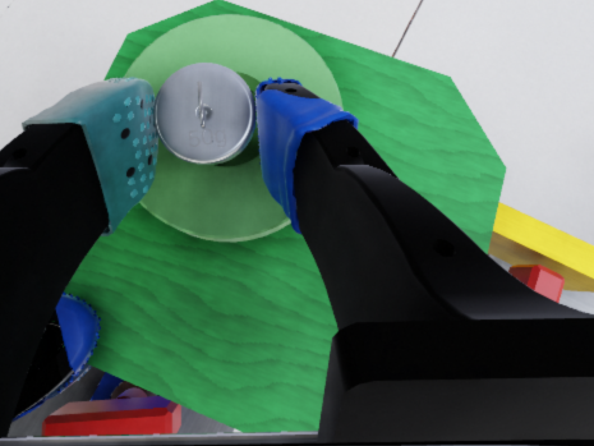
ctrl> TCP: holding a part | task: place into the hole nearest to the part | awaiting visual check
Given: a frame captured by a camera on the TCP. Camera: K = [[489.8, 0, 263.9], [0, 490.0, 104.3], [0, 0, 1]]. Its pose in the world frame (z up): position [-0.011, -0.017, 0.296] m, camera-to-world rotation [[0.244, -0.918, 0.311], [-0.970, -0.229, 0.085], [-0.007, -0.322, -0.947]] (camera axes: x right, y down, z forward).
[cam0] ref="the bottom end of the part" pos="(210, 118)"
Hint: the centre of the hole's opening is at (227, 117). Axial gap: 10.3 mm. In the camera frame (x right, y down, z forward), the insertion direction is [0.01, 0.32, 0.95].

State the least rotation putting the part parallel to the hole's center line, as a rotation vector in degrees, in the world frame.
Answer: [-4, 11, 0]

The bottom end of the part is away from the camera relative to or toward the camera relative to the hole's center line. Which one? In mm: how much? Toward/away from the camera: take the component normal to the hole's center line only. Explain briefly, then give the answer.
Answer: Leading end at (210, 118), hole at (227, 117)
Gap along the axis ≈ 10.3 mm
Pushed straight in, it lands at (214, 129)
Its miss has a component of 7.2 px toward the camera
Scale that way ≈ 3.3 px/mm
Offset = 7.2 / 3.3 = 2.2 mm
Final answer: toward, 2.2 mm

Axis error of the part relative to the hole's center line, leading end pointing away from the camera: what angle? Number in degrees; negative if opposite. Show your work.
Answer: Leading end at (210, 118)
20 mm back along its center line: (201, 110)
If it were straight, that would be at (200, 92)
The difference has a component of 16.3 px toward the camera
At about 4.11 px/mm, that's 16.3 / 4.11 = 4.0 mm
Its upper end leans asin(4.0 / 20) = 12° that way, so its leading end points away from the camera
Final answer: 12

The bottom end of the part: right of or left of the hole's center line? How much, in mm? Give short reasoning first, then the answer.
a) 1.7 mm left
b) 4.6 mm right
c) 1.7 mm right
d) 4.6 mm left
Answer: Leading end at (210, 118), hole at (227, 117)
Gap along the axis ≈ 10.3 mm
Pushed straight in, it lands at (214, 129)
Its miss has a component of 15.9 px left
Scale that way ≈ 3.48 px/mm
Offset = 15.9 / 3.48 = 4.6 mm
Final answer: d

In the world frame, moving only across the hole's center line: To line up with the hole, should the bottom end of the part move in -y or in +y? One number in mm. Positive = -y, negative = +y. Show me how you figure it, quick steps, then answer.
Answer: Move right ≈ 4.6 mm, along [0.54, -0.84, 0.00]
Move away from the camera ≈ 2.2 mm, along [0.84, 0.54, 0.00]
y: 4.6 × -0.84 + 2.2 × 0.54 = -2.7 mm
Final answer: 2.7

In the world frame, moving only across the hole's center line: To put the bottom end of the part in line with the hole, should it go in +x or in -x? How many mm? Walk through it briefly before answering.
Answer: Move right ≈ 4.6 mm, along [0.54, -0.84, 0.00]
Move away from the camera ≈ 2.2 mm, along [0.84, 0.54, 0.00]
x: 4.6 × 0.54 + 2.2 × 0.84 = 4.3 mm
Final answer: +x, 4.3 mm

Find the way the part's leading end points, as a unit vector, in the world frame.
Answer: [0.19, 0.07, -0.98]
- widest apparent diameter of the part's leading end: 92 px
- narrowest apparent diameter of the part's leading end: 90 px
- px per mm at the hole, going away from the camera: 3.3
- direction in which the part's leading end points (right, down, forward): [-0.01, 0.12, 0.99]
